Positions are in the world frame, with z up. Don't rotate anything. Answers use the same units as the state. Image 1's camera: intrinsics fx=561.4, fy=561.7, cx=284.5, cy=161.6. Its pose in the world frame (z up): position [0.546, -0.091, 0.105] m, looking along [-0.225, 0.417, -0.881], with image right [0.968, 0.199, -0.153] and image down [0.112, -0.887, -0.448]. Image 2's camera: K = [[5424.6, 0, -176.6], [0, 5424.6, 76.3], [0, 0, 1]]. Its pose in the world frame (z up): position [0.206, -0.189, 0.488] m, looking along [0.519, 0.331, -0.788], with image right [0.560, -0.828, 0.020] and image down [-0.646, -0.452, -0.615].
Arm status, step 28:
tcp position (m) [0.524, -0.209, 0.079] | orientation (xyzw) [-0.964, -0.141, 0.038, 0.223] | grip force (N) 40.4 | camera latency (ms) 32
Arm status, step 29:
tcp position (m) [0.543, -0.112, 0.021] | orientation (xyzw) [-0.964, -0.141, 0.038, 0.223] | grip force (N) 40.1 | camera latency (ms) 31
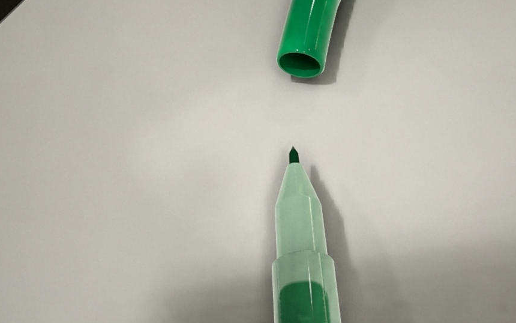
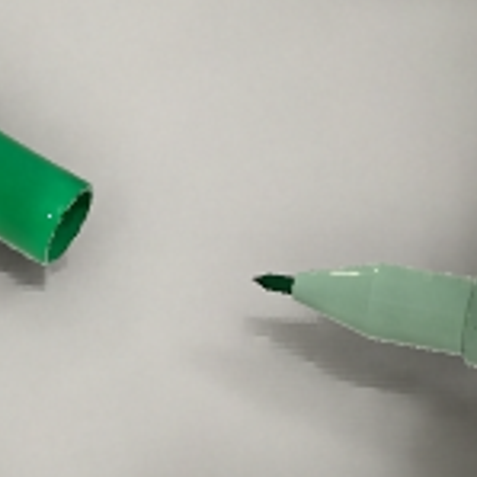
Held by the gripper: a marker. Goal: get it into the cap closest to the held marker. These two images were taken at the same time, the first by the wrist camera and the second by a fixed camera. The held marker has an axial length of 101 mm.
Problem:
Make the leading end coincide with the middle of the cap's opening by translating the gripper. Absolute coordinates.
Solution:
[0.540, -0.091, 0.018]
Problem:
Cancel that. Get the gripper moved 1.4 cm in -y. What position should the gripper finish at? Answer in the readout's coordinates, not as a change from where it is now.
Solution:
[0.543, -0.126, 0.021]
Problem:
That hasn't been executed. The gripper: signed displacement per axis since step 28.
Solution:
[0.019, 0.097, -0.058]
